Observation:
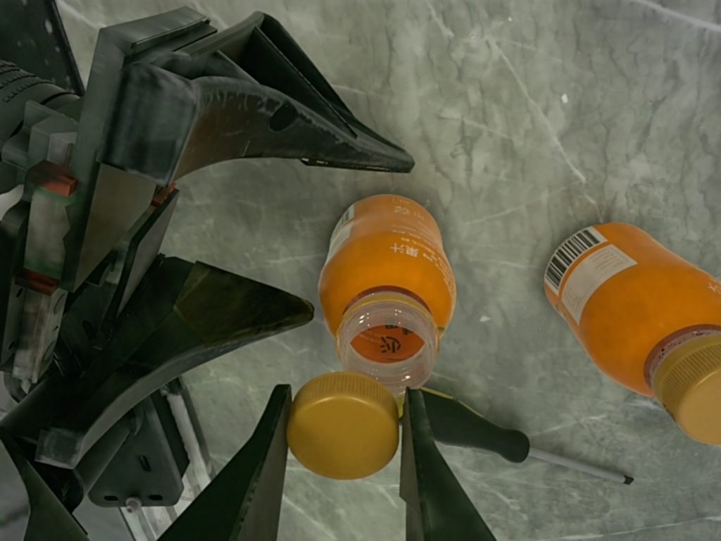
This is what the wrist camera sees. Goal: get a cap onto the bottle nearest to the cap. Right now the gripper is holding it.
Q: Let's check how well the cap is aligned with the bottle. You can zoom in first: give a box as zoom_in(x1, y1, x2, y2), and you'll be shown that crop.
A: zoom_in(180, 241, 480, 541)
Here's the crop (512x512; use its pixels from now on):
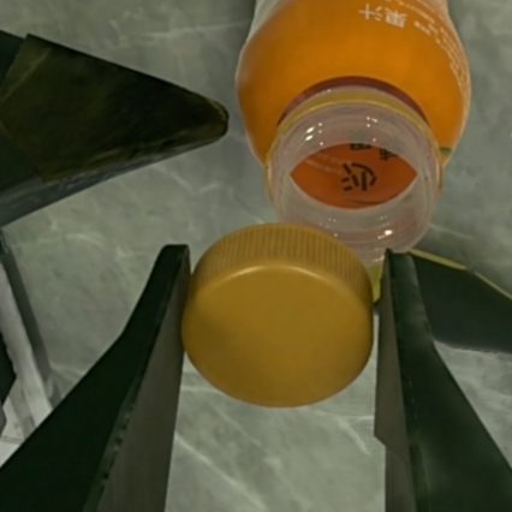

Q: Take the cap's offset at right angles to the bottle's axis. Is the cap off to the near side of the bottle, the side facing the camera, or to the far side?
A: far

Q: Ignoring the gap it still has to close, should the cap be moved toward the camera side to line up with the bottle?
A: Yes

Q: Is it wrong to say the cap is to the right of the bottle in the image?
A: Yes

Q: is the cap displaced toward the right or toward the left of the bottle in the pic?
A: toward the left

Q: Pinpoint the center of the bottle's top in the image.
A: [353, 205]

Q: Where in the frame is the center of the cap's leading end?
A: [281, 297]

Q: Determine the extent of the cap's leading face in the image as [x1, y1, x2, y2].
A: [189, 222, 373, 365]

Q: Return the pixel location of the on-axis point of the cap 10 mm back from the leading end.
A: [277, 331]

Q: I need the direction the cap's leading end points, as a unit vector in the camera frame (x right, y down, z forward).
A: [0.03, -0.41, 0.91]

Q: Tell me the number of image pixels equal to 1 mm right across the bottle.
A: 4.7

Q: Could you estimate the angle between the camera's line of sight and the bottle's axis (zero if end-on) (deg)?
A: 37°

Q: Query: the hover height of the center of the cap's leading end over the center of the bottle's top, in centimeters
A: 0.62 cm

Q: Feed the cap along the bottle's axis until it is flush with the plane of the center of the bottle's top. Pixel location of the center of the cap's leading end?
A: [283, 277]
